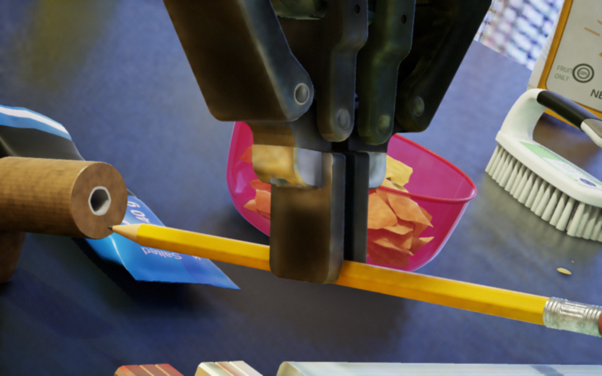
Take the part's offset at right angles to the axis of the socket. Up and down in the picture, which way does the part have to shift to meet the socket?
Up
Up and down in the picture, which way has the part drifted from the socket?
Down
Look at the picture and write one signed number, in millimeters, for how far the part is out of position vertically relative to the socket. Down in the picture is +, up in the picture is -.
+8.4 mm
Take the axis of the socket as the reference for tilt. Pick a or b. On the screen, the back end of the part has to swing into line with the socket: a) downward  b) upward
b
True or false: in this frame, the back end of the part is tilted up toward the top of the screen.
False
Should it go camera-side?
No.
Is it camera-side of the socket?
Yes.
